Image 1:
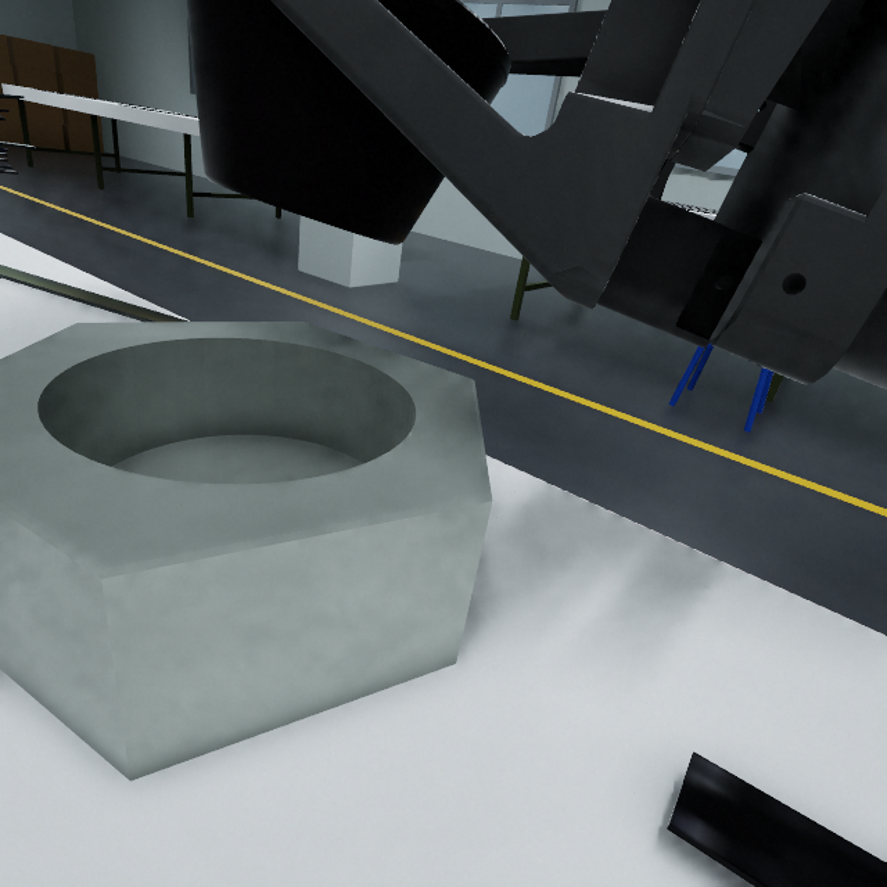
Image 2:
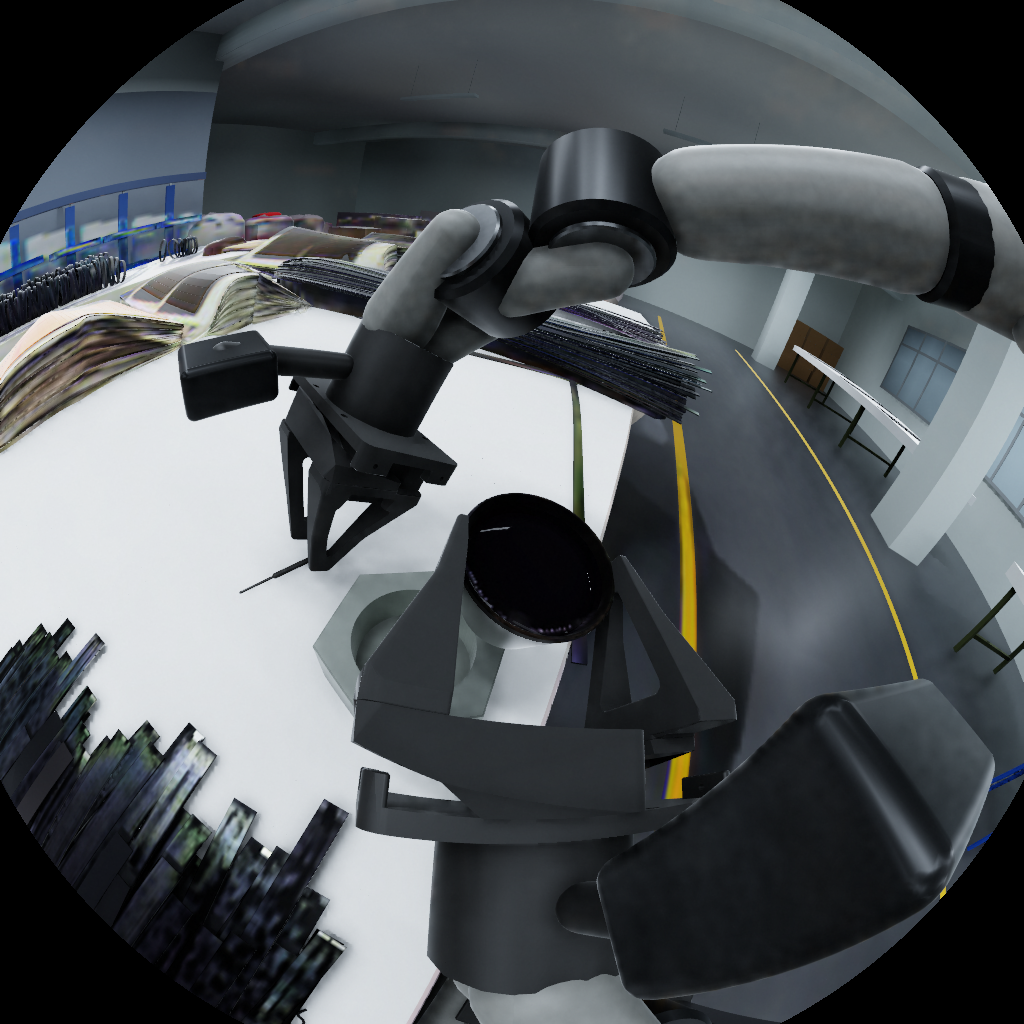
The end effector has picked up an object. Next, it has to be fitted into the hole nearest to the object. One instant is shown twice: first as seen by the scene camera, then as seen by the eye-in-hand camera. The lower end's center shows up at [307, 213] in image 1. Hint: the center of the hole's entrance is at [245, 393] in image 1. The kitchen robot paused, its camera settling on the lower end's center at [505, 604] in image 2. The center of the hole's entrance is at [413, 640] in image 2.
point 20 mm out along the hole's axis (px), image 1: [245, 281]
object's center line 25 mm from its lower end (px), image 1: [337, 91]
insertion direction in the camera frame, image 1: [-0.15, 0.88, 0.44]
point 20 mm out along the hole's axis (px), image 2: [414, 618]
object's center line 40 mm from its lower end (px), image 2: [541, 559]
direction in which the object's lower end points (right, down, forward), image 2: [-0.36, 0.61, 0.71]
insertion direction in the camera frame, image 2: [-0.21, 0.74, 0.64]
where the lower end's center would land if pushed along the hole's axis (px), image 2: [494, 635]
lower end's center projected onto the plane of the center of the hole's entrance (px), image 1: [302, 331]
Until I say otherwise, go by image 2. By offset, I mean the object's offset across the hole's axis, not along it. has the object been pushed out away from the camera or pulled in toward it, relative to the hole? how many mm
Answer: pushed out away from the camera, 12.7 mm
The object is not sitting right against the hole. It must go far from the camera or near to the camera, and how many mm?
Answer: Near to the camera, by 12.7 mm.
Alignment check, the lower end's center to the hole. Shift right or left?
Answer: left
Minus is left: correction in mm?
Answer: -38.9 mm
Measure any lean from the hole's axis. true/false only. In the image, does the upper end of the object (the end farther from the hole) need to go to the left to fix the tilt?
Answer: true
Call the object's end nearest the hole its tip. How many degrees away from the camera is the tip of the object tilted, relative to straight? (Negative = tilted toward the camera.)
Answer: 7°
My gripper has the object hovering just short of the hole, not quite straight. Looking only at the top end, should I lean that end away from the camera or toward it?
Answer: Away from the camera.
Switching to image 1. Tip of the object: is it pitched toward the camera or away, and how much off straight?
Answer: Toward, 4°
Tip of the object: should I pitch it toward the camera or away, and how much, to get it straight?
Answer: Away, 4°
